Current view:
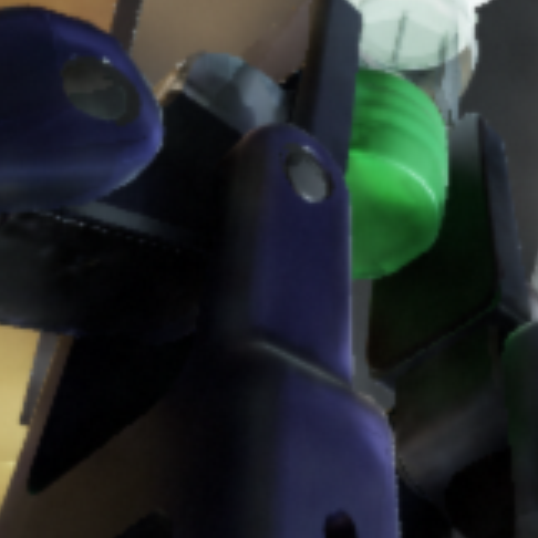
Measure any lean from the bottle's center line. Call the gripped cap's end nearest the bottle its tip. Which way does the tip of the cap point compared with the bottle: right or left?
Left
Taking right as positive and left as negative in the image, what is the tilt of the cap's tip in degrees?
-4°
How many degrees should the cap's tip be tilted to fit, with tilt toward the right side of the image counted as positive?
4°
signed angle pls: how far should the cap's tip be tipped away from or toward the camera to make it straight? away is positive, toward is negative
-3°
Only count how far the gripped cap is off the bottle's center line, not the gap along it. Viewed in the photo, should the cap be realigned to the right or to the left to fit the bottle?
Right
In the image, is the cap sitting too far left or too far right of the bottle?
Left
